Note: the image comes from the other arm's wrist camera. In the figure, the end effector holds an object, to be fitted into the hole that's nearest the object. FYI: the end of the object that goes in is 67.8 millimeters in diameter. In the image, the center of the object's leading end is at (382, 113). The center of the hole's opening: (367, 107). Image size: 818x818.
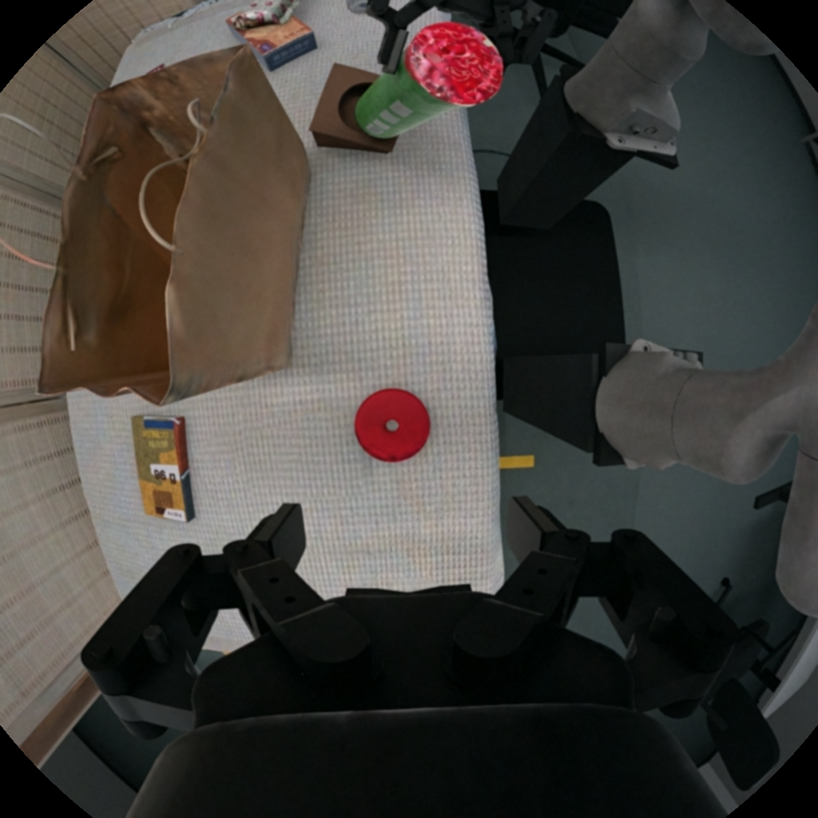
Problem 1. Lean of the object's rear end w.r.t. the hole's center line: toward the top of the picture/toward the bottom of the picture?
Up
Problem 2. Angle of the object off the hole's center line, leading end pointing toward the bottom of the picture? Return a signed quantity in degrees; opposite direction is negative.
7
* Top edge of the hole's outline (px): (366, 81)
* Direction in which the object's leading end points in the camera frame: [-0.31, -0.55, 0.78]
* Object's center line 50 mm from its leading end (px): (394, 104)
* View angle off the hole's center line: 7°
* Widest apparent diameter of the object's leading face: 56 px
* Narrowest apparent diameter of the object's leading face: 48 px
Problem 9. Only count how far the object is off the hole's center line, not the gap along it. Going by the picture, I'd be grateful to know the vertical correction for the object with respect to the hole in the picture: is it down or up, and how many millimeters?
Up, 10.0 mm
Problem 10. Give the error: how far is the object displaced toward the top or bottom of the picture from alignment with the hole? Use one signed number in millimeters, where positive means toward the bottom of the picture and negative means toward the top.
+10.0 mm
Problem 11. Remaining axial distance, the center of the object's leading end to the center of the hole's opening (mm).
Can't tell exactly from nearly end-on: roughly 0 to 50 mm. A side view would settle it.
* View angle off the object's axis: 19°
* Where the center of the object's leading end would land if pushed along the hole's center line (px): (381, 114)
